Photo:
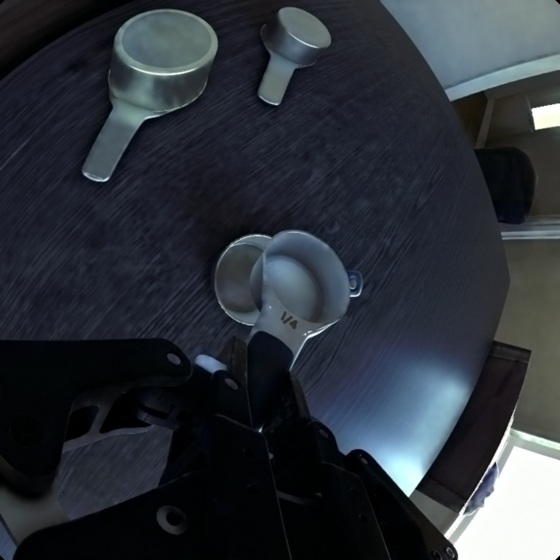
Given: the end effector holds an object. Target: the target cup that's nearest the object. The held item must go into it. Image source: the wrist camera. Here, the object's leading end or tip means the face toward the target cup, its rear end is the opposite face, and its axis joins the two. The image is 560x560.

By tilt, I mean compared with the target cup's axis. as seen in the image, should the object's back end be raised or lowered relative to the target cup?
it should be lowered.

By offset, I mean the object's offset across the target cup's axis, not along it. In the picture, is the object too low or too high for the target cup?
It's too low in the picture.

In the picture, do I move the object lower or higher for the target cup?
Move it higher in the picture.

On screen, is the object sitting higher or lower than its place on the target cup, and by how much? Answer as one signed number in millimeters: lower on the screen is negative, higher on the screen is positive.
-4.4 mm

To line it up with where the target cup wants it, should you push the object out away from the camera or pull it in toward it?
Pull in

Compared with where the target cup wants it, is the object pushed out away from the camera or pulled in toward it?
Pushed out
